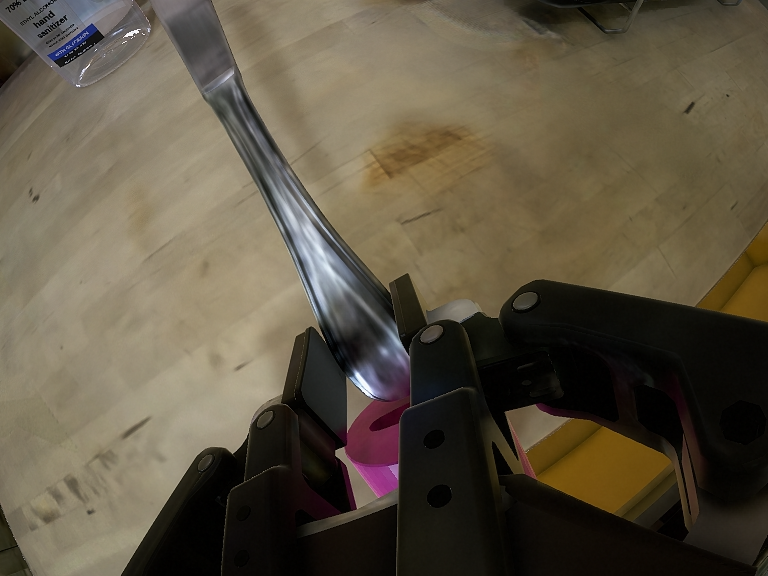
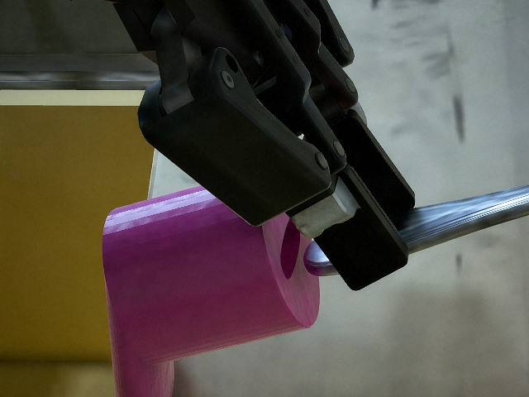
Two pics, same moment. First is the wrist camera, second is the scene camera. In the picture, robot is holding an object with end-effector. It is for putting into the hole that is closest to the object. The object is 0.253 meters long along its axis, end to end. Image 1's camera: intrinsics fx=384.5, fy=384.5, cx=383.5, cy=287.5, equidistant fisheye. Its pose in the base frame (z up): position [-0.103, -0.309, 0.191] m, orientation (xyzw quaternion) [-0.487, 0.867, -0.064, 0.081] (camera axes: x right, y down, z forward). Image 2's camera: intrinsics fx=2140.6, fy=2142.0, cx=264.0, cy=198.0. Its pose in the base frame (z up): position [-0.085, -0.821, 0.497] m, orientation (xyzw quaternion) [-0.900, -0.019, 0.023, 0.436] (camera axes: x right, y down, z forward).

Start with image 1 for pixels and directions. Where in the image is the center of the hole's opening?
[412, 408]

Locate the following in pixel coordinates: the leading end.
[407, 396]

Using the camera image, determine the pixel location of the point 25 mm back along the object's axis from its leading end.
[369, 335]

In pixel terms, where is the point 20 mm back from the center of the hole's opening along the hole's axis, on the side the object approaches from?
[382, 358]

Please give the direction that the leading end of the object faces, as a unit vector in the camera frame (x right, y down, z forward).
[0.50, 0.85, 0.15]

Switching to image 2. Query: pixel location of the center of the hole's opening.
[290, 247]

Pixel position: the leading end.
[303, 259]

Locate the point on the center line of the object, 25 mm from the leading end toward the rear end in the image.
[378, 239]

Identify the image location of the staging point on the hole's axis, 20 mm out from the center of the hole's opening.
[349, 231]

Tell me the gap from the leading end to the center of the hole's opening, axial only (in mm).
2.2

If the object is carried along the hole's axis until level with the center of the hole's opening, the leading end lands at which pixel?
[297, 261]

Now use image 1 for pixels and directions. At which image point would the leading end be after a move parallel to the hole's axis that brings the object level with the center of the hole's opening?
[410, 401]

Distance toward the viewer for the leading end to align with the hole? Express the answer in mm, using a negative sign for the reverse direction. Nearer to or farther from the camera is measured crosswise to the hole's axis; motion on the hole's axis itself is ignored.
6.1

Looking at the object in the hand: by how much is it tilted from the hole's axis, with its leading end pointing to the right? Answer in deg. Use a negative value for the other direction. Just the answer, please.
1

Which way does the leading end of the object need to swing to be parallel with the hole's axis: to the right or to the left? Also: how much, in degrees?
1° left
